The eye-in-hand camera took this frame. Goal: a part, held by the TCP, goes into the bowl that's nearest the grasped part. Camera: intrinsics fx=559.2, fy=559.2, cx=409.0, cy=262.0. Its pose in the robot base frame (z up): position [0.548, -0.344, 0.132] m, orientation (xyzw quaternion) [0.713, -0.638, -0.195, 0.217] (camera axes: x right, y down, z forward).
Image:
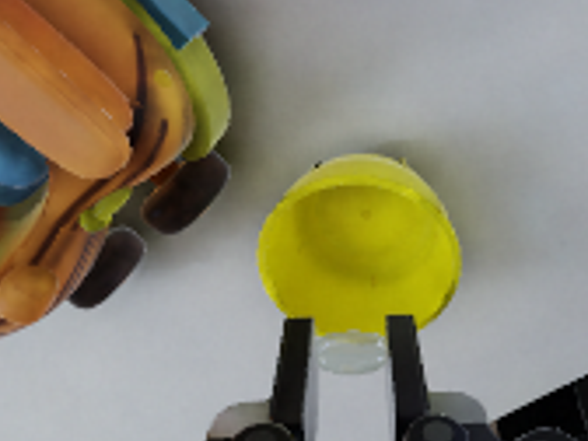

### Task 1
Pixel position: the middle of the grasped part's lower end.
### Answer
(351, 343)

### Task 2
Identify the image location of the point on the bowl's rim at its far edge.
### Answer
(350, 339)

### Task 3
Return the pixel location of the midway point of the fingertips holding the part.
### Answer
(351, 345)

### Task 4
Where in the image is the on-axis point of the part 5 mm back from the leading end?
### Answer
(352, 361)

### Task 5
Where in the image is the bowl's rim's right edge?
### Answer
(451, 281)

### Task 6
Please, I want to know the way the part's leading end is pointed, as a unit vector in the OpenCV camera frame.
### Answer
[-0.06, -0.87, 0.50]

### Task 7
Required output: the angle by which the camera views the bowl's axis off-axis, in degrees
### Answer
35

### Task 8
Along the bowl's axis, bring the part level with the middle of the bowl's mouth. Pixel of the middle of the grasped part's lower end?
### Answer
(358, 290)

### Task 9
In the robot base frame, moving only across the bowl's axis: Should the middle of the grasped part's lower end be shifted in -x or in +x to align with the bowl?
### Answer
+x

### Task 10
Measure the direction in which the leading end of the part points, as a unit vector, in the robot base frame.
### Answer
[0.43, 0.11, -0.89]

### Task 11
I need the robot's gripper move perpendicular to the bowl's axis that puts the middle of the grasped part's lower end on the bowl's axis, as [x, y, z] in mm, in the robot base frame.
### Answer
[7.5, 0.1, 0.0]

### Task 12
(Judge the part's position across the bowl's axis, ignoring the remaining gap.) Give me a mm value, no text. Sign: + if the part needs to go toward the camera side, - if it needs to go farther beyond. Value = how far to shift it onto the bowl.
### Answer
7.5

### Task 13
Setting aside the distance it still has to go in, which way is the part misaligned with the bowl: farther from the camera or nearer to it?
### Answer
Farther

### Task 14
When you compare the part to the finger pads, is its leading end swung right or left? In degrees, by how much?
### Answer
Can't tell exactly from this view: somewhere between 16° left and 13° right. I'd look again from closer, or from another side.

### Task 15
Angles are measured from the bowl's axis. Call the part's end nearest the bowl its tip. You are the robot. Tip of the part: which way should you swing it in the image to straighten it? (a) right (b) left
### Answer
a

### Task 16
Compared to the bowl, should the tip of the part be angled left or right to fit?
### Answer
Right.

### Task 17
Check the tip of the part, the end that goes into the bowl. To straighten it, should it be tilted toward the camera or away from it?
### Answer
Away from it

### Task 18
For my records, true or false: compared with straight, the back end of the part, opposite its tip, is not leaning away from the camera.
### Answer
False
